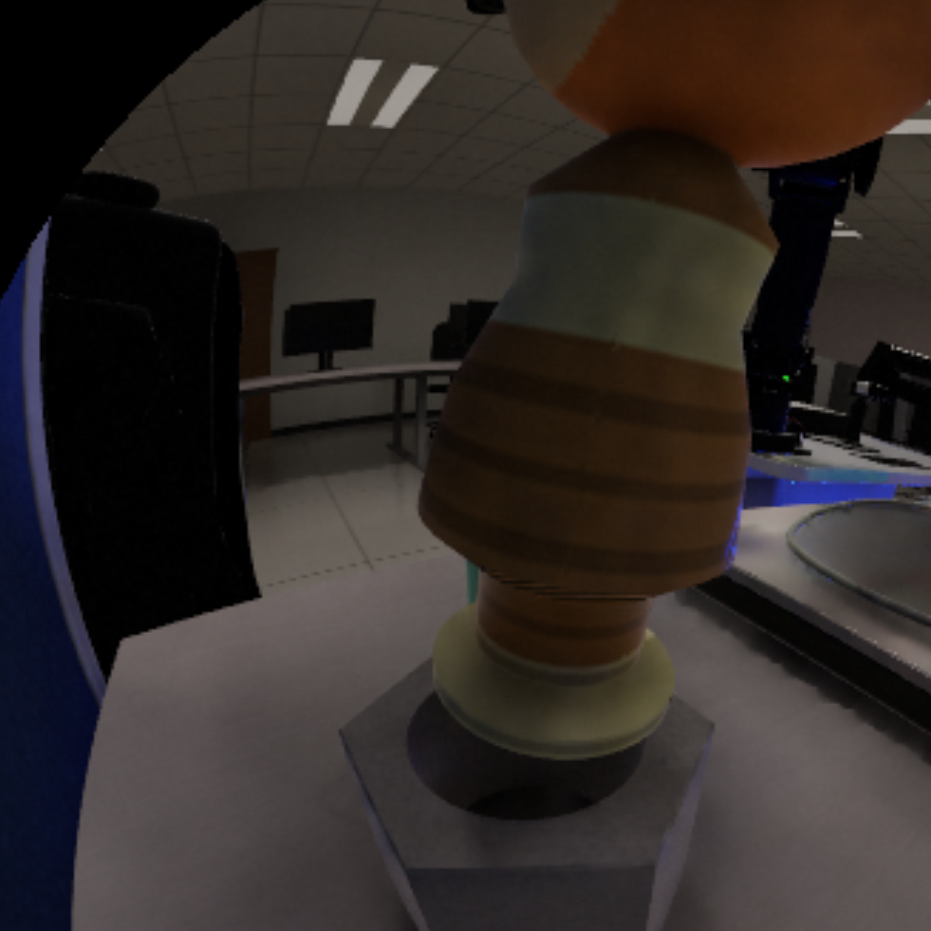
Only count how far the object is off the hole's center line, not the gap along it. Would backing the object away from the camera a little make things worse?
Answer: No
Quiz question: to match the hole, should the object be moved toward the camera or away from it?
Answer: Away from it
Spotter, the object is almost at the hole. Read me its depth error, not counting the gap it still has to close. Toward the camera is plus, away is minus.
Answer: +3.9 mm
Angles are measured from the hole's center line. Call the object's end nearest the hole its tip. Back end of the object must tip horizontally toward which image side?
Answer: Left
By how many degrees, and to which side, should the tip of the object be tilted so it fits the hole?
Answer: 6° to the right
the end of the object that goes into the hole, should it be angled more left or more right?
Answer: right
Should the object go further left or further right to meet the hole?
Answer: left
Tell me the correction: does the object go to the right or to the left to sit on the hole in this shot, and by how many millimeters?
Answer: To the left, 3.9 millimeters
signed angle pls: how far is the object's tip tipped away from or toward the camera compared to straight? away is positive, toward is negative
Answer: +4°
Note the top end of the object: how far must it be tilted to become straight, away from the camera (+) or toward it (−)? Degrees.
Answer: 4°
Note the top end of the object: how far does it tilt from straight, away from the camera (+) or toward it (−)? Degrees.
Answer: -4°
